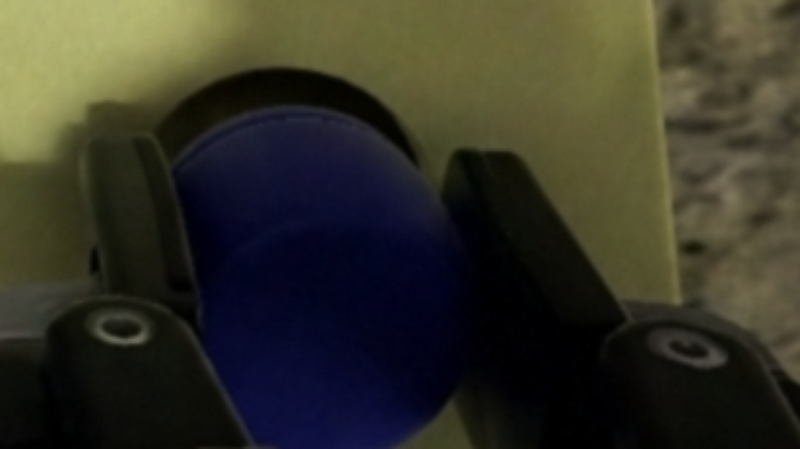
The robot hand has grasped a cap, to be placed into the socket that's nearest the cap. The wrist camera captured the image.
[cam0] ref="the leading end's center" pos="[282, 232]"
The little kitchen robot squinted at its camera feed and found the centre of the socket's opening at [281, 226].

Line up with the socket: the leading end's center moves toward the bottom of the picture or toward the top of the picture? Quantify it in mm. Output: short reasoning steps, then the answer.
Leading end at [282, 232], socket at [281, 226]
Gap along the axis ≈ 5.0 mm
Pushed straight in, it lands at [279, 225]
Its miss has a component of 1.6 px toward the top of the picture
Scale that way ≈ 9.24 px/mm
Offset = 1.6 / 9.24 = 0.2 mm
Final answer: 0.2 mm down

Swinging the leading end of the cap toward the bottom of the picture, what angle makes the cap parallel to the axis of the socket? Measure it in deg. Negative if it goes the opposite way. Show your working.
Leading end at [282, 232]
20 mm back along its center line: [319, 325]
If it were straight, that would be at [293, 264]
The difference has a component of 63.3 px toward the bottom of the picture
At about 10.7 px/mm, that's 63.3 / 10.7 = 5.9 mm
Its tail end leans asin(5.9 / 20) = 17° that way, so its leading end points toward the top of the picture
Final answer: 17

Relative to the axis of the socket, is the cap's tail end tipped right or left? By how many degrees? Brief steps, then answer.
Leading end at [282, 232]
20 mm back along its center line: [319, 325]
If it were straight, that would be at [293, 264]
The difference has a component of 27.6 px right
At about 10.87 px/mm, that's 27.6 / 10.87 = 2.5 mm
Its tail end leans asin(2.5 / 20) = 7° that way, so its leading end points left
Final answer: 7 degrees right

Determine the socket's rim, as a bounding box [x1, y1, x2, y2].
[121, 67, 444, 386]

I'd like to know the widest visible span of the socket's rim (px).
324

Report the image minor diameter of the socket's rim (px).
316

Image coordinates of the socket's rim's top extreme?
[281, 67]

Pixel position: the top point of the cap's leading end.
[290, 100]

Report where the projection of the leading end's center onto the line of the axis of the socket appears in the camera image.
[283, 233]

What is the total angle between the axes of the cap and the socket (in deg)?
19
